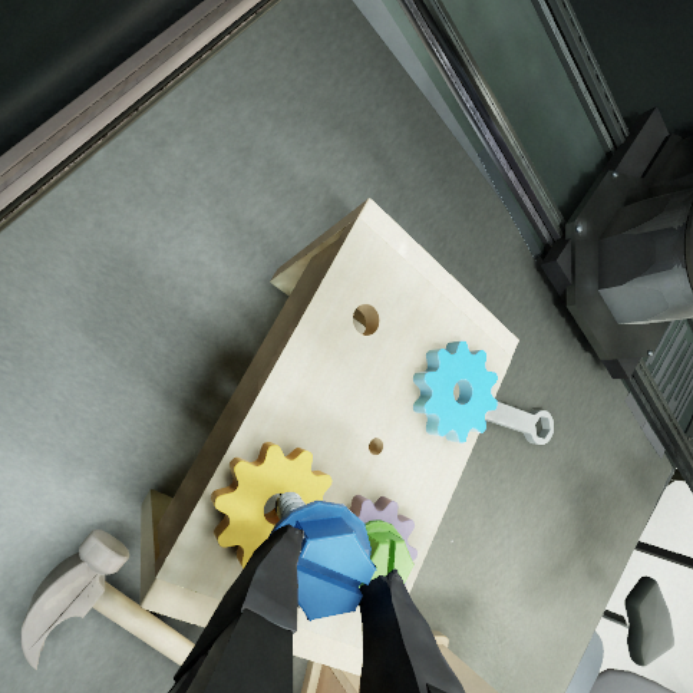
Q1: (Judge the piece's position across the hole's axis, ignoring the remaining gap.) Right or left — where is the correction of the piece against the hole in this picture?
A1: Left
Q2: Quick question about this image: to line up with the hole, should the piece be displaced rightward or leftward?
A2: It should be displaced leftward.
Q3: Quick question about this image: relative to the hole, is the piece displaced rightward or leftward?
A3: It's displaced rightward.
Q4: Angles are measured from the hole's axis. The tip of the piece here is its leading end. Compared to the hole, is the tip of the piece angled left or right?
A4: Right.
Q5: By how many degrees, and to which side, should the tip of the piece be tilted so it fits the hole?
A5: 9° to the left
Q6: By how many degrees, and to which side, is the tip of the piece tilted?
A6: 9° to the right
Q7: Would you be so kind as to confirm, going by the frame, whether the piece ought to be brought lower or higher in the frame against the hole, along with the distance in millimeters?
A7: Lower, 2 mm
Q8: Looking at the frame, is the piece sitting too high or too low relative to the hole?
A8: Too high
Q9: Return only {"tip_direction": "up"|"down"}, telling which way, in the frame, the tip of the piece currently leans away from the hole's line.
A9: {"tip_direction": "up"}
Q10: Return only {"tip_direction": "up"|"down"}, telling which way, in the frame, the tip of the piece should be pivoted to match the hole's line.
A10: {"tip_direction": "down"}
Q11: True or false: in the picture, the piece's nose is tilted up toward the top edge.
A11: True
